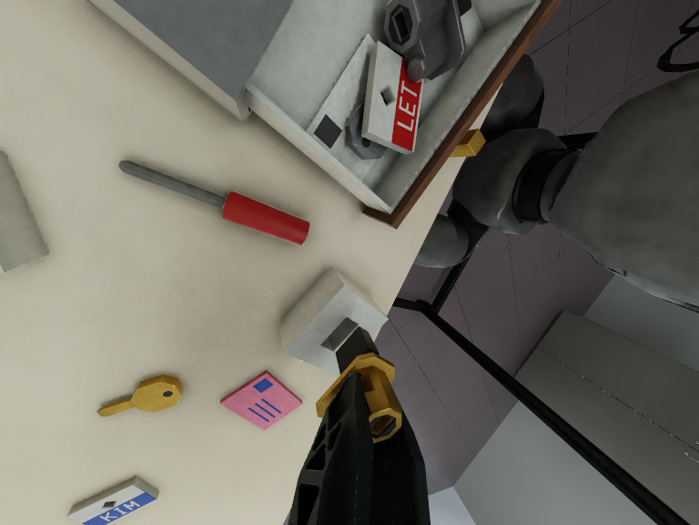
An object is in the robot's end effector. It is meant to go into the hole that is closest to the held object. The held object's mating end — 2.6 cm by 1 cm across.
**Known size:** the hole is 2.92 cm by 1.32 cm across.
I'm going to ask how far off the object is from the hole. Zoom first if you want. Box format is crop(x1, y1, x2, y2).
crop(250, 280, 460, 490)
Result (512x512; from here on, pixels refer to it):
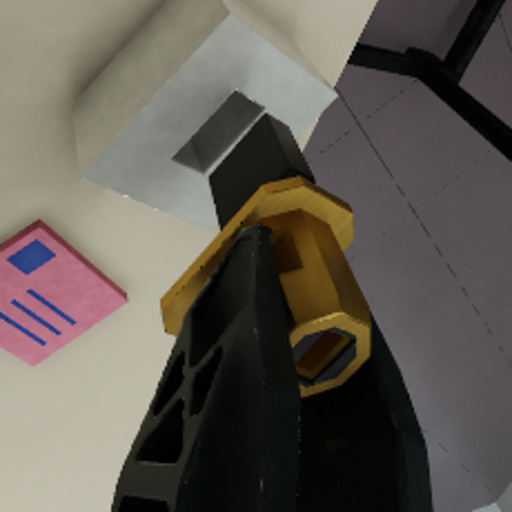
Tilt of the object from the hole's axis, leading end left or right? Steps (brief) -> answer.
Leading end at x=247, y=151
50 mm back along its center line: x=307, y=320
If it were straight, that would be at x=337, y=323
The difference has a component of 25.8 px left
At about 5.18 px/mm, that's 25.8 / 5.18 = 5.0 mm
Its tail end leans asin(5.0 / 50) = 6° that way, so its leading end points right
Answer: Right
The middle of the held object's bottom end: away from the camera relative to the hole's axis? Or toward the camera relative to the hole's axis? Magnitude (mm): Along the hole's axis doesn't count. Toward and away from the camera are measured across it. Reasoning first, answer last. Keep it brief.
Leading end at x=247, y=151, hole at x=219, y=133
Gap along the axis ≈ 18.7 mm
Pushed straight in, it lands at x=226, y=109
Its miss has a component of 17.1 px toward the camera
Scale that way ≈ 2.34 px/mm
Offset = 17.1 / 2.34 = 7.3 mm
Answer: Toward, 7.3 mm
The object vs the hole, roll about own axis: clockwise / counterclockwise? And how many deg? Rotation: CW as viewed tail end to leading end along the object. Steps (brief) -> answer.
Across its leading end, its midline runs from x=218, y=184 to x=277, y=117
Matched to the hole, that would run from x=216, y=182 to x=279, y=119
So it's rolled about 4° counterclockwise
Answer: Counterclockwise, 4°
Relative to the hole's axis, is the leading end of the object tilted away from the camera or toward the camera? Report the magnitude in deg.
Away, 7°
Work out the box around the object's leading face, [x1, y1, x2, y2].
[205, 109, 289, 190]
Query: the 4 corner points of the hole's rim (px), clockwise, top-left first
x=236, y=89, x=265, y=107, x=203, y=174, x=172, y=159
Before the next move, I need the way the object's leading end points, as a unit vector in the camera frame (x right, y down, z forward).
[-0.22, -0.32, 0.92]
